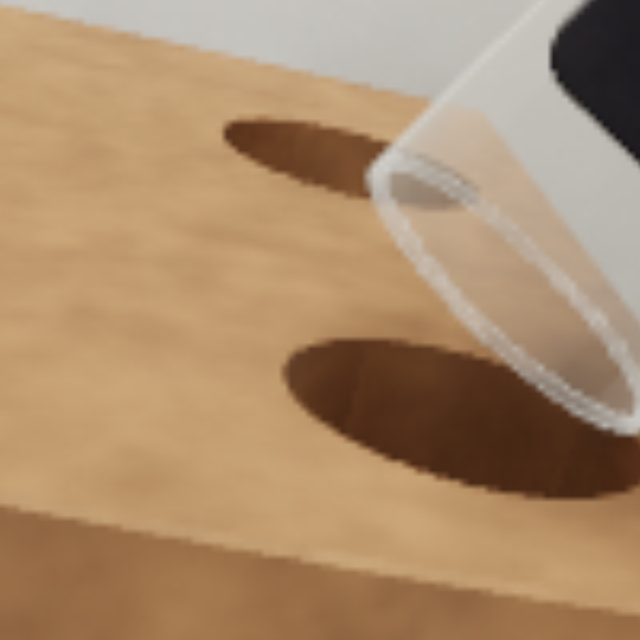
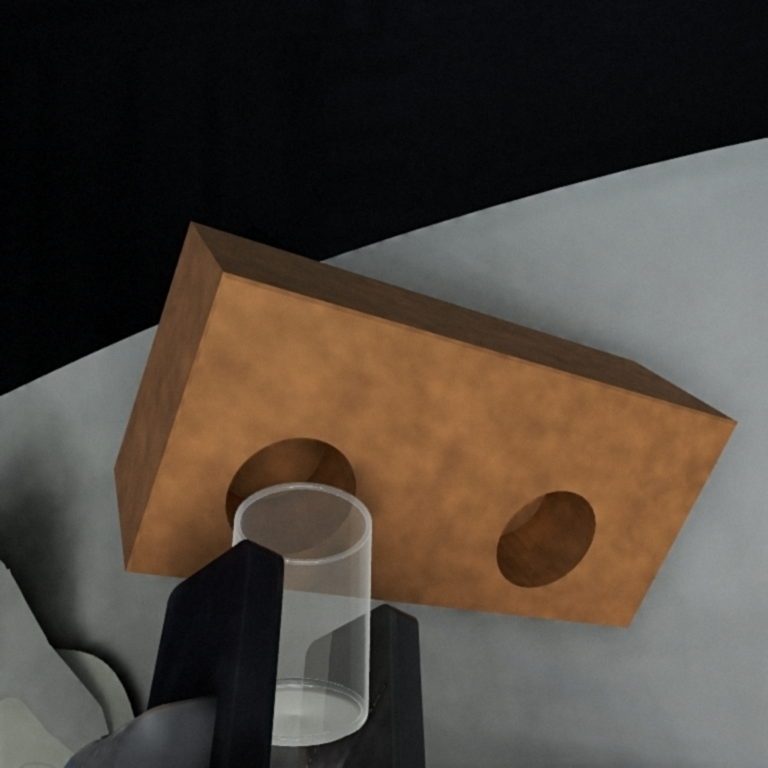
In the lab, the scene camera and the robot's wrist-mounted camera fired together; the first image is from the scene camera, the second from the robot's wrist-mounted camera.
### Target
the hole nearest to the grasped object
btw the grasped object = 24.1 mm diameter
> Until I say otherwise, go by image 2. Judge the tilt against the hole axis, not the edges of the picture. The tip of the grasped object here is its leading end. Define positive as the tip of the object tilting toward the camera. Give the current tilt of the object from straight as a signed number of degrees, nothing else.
16
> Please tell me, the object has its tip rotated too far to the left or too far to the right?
Too far to the right.
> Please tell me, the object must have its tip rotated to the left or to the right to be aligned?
To the left.
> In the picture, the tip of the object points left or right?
right
